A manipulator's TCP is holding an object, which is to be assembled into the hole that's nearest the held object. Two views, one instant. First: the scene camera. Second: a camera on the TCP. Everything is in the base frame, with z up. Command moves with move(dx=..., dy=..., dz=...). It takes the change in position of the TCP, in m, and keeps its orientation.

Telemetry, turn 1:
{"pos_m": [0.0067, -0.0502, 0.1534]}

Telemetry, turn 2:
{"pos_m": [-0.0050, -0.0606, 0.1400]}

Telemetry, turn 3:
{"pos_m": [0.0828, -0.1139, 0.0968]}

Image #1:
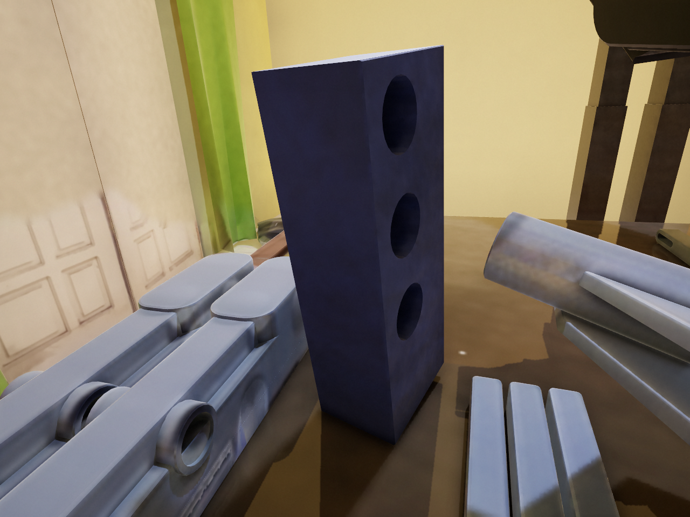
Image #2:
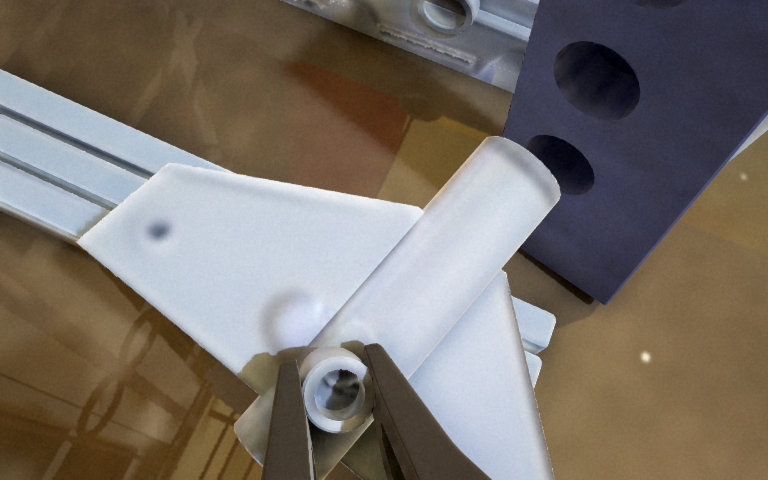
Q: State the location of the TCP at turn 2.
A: [-0.0050, -0.0606, 0.1400]
